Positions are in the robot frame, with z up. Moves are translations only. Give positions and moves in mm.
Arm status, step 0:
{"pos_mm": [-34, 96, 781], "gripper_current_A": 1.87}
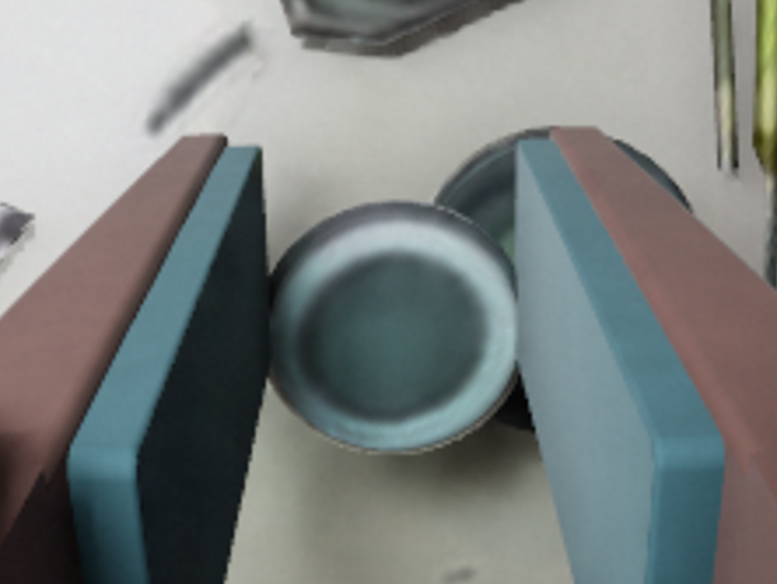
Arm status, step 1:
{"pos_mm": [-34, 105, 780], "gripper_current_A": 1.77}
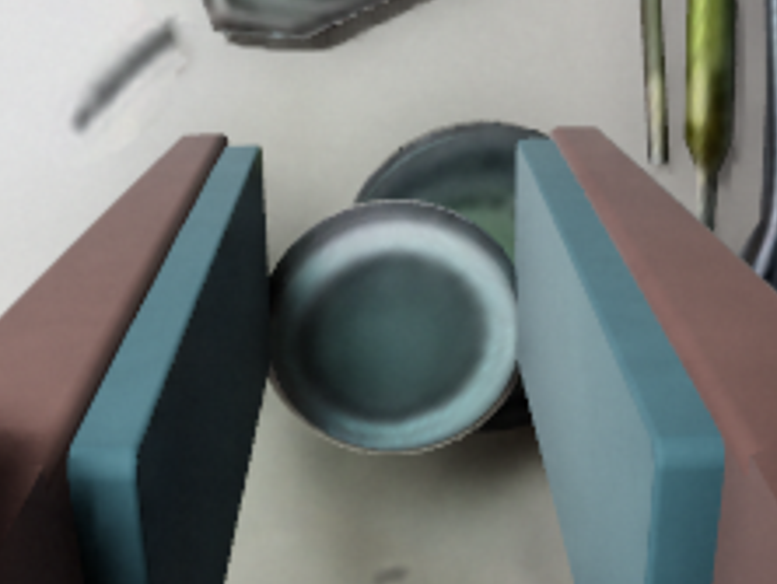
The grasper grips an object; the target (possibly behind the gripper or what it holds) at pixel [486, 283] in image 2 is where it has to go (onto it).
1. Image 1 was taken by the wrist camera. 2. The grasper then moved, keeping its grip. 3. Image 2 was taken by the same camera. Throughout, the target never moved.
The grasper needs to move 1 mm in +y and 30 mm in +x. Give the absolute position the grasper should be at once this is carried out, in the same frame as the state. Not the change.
[-4, 106, 780]
